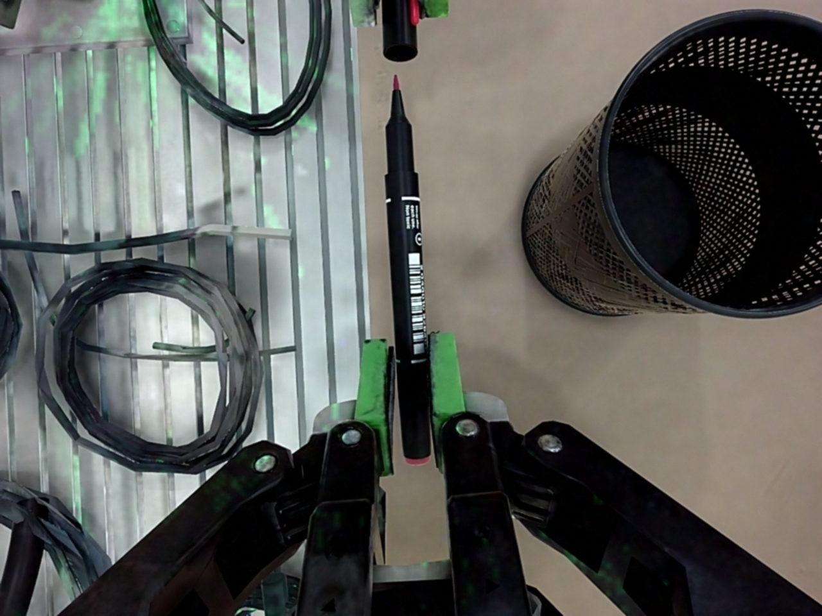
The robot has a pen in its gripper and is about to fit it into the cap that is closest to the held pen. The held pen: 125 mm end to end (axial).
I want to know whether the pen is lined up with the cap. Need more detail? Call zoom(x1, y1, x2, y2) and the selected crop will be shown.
zoom(310, 0, 490, 180)
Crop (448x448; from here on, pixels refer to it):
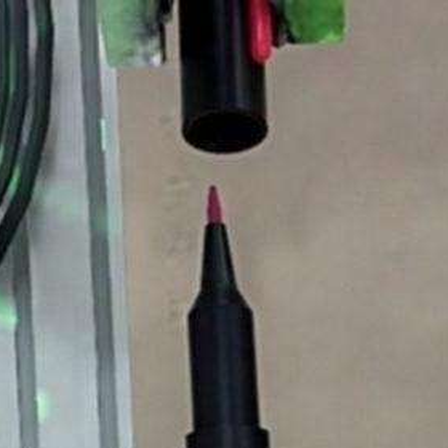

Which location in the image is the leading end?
[212, 185]

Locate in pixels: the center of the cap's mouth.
[224, 132]

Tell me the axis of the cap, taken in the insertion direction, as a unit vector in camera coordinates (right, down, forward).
[-0.04, -1.00, 0.00]

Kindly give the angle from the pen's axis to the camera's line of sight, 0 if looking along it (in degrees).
68 deg

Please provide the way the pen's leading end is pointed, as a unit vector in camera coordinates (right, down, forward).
[-0.06, -1.00, -0.07]

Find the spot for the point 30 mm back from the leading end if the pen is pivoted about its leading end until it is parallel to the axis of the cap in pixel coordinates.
[221, 422]

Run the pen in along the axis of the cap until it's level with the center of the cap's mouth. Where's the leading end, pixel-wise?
[211, 140]

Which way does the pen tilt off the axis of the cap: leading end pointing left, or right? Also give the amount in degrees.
left, 1 deg

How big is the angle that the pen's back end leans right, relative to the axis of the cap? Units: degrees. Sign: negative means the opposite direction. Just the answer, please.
1

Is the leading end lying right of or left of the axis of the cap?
left

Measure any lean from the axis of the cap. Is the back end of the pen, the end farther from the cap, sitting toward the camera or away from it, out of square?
Away from it

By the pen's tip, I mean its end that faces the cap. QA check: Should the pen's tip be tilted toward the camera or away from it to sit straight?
The tip should be tilted 4° away from the camera.

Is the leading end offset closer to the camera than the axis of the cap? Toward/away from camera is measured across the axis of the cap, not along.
no
